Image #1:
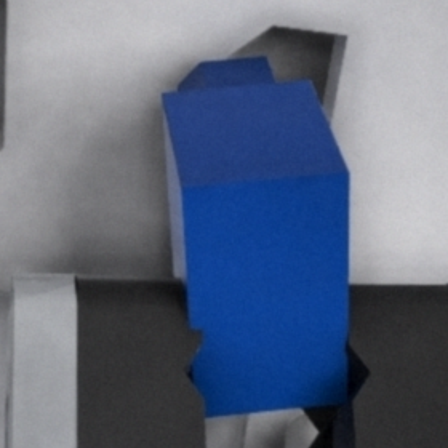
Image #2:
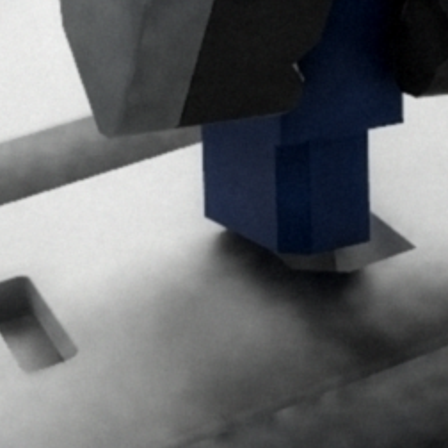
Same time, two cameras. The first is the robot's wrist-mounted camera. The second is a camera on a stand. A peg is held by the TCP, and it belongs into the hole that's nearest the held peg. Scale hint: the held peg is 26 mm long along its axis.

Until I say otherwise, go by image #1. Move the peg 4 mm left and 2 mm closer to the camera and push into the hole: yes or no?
No. That move goes the wrong way. Tilt the peg's back end 10° left and 5° farther from the camera, pivoting on its leading end. Move the peg 4 mm right and 2 mm closer to the camera. Then slide it straight in.
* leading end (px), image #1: [225, 144]
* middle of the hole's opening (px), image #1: [274, 121]
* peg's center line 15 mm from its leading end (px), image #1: [248, 226]
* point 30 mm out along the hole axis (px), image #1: [261, 326]
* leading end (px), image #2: [279, 226]
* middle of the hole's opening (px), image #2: [316, 224]
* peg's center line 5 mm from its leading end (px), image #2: [277, 170]
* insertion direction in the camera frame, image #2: [0.15, 0.94, 0.30]
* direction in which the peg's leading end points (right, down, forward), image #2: [0.03, 0.99, 0.14]
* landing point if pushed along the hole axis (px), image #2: [282, 247]
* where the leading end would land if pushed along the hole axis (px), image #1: [226, 132]
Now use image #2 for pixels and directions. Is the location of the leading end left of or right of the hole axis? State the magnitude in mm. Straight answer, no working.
3 mm left
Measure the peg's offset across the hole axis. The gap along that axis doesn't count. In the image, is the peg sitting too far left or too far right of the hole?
Left
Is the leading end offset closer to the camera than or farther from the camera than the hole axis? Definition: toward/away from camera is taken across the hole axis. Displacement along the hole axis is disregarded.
closer
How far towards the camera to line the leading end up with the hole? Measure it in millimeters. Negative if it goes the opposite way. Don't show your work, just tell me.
-3
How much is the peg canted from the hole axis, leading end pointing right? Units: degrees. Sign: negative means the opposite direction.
-7
